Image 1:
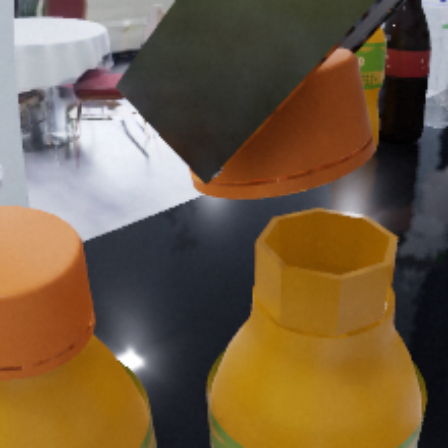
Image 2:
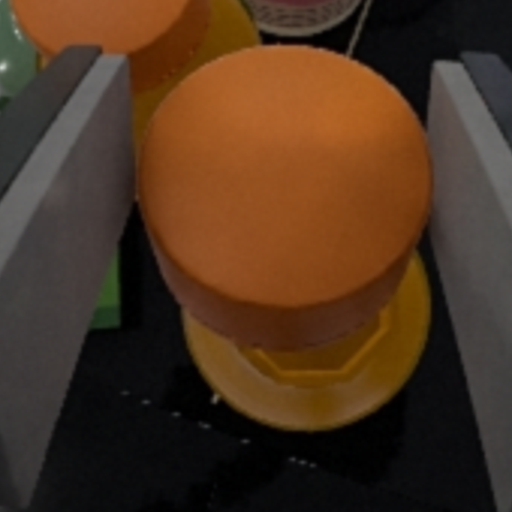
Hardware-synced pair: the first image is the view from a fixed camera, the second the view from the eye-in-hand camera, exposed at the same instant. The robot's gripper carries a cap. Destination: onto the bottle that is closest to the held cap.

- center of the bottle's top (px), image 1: [328, 240]
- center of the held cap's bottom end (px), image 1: [283, 165]
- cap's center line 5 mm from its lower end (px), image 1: [277, 138]
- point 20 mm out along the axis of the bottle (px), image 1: [335, 141]
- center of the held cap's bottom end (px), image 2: [283, 227]
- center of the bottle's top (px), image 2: [312, 297]
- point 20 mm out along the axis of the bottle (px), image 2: [316, 289]
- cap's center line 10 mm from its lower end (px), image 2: [284, 193]
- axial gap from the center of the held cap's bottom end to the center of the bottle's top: 15.7 mm
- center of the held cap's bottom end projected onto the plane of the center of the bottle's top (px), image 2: [284, 241]
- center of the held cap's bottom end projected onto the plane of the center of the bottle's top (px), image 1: [280, 242]
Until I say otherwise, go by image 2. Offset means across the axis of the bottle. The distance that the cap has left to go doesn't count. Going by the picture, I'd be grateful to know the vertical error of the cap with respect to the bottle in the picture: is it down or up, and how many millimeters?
Up, 8.0 mm
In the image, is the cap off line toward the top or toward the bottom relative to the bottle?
Toward the top
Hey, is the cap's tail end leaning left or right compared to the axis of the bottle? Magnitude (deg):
1° right
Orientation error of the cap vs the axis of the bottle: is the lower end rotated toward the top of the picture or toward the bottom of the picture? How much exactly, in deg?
15° down
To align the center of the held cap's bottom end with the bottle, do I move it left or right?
right
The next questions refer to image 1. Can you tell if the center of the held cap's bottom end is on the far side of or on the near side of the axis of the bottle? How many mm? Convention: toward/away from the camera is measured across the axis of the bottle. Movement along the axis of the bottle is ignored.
1.8 mm to the near side
